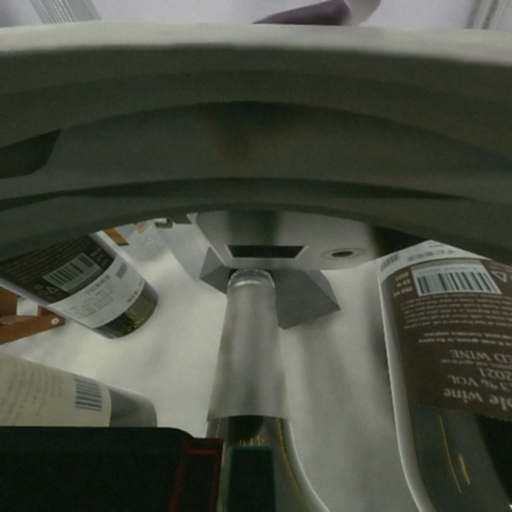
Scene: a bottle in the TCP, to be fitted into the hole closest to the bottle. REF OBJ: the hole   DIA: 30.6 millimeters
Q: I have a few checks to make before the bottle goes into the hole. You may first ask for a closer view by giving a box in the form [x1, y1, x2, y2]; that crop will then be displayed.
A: [120, 220, 370, 470]
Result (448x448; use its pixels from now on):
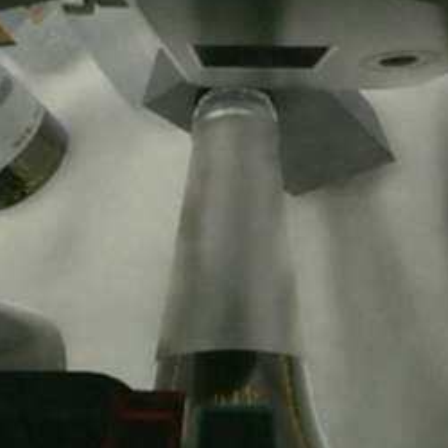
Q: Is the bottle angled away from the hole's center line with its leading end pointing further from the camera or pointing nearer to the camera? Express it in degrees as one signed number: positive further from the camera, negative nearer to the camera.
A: 4.8
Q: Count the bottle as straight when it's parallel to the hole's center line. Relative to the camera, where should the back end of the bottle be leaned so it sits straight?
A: Away from the camera
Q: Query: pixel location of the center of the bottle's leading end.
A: (235, 110)
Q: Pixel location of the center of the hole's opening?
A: (234, 104)
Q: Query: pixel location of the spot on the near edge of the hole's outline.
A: (234, 75)
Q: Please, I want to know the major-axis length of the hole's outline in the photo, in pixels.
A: 82
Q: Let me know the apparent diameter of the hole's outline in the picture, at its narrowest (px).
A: 53
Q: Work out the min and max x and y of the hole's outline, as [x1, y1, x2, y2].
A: [193, 75, 275, 128]
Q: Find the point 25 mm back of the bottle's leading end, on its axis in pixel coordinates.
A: (234, 170)
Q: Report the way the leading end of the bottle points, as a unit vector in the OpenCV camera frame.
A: [-0.01, -0.61, 0.79]
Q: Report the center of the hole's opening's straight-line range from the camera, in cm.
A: 11.6 cm
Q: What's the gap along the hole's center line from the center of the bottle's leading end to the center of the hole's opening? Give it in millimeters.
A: 3 mm
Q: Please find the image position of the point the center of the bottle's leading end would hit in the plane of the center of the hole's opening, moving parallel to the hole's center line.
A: (235, 104)
